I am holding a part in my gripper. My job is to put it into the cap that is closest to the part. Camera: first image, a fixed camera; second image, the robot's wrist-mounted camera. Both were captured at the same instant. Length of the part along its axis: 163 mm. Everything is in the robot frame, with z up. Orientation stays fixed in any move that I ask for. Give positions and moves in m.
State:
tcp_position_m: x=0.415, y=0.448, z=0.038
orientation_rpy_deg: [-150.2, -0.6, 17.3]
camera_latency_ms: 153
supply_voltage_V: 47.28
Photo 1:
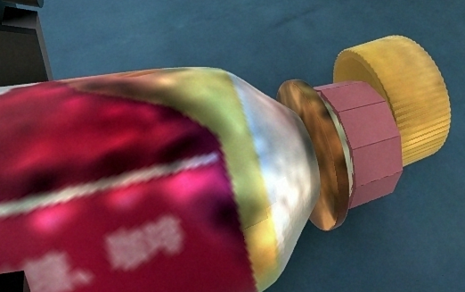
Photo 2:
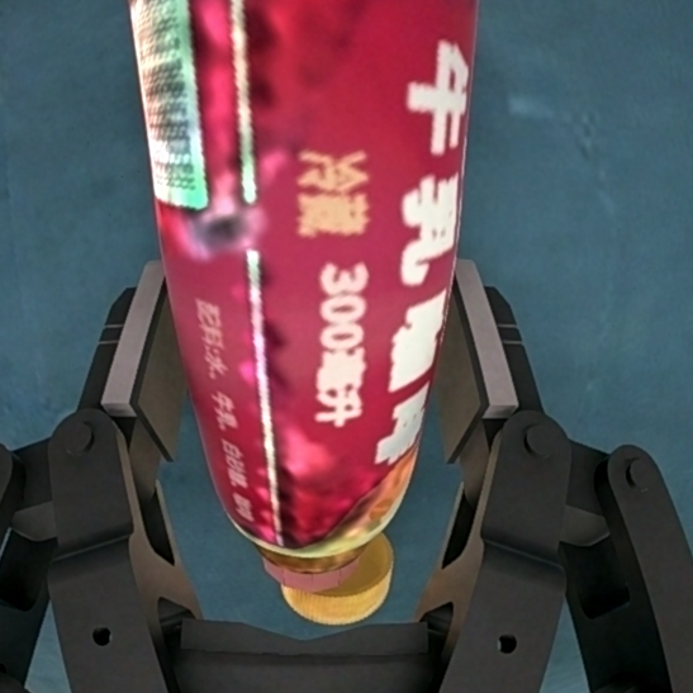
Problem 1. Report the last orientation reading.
[-150.2, -0.6, 17.3]
